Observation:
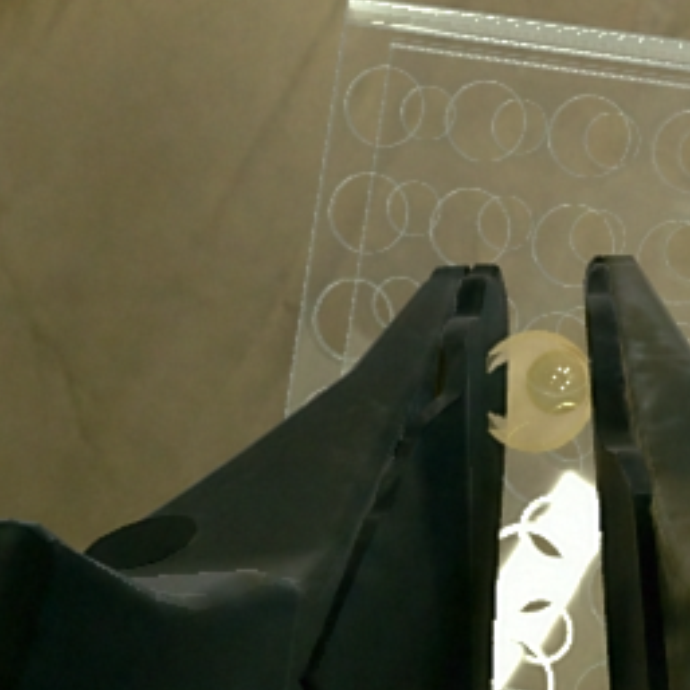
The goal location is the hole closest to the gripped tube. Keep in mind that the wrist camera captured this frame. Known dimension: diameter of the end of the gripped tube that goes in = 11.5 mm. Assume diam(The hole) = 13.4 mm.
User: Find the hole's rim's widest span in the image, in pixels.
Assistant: 81
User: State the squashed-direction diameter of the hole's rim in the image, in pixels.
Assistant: 78
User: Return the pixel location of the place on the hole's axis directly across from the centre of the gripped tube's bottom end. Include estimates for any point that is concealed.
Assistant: (535, 369)
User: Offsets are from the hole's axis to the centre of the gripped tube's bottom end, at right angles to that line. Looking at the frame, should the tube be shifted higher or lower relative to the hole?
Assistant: Higher
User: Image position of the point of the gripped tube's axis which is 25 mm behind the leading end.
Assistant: (553, 383)
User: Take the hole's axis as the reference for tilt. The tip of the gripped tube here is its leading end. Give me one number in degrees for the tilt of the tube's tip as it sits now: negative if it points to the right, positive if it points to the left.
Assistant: +9°
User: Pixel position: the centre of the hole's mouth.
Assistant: (556, 354)
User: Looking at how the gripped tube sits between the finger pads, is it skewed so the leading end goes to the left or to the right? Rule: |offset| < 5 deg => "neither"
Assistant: neither
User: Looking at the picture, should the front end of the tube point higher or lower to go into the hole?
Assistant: higher
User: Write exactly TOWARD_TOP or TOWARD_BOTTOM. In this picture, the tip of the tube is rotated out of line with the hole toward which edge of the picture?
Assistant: TOWARD_BOTTOM
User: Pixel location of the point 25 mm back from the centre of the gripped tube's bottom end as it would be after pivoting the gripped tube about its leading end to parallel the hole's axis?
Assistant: (524, 410)
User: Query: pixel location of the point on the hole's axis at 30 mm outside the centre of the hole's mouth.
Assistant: (517, 382)
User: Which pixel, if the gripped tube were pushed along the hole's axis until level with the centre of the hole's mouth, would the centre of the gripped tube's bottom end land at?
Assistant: (578, 365)
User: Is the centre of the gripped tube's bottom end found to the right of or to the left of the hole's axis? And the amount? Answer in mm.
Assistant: 3.7 mm right
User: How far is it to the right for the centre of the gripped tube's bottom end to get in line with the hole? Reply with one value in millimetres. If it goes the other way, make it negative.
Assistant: -3.7
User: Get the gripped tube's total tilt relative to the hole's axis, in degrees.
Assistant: 12
